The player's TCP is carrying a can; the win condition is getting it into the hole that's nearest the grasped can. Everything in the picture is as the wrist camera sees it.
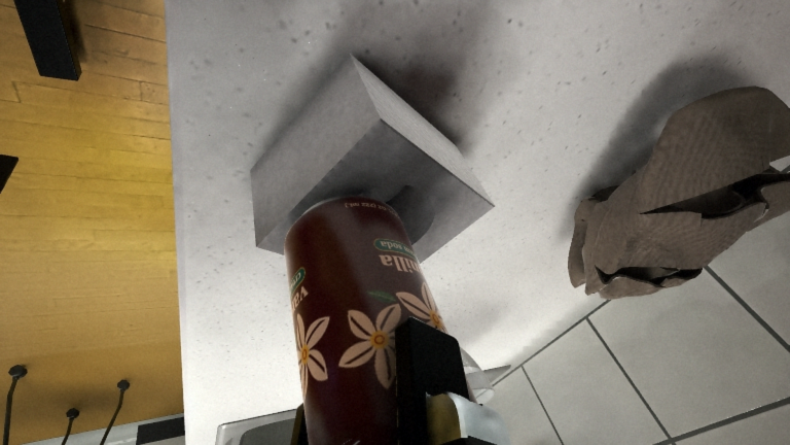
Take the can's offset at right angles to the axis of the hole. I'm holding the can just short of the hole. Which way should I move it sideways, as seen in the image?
Right.
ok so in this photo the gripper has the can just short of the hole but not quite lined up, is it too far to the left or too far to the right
too far to the left
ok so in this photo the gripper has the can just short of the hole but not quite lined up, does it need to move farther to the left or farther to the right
farther to the right
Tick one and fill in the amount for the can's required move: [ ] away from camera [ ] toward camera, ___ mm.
Away from camera, 10.4 mm
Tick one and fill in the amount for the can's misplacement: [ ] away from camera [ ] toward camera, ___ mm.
Toward camera, 10.4 mm
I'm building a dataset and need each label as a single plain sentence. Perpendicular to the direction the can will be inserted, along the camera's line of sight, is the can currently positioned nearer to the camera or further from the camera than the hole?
It is positioned nearer to the camera.
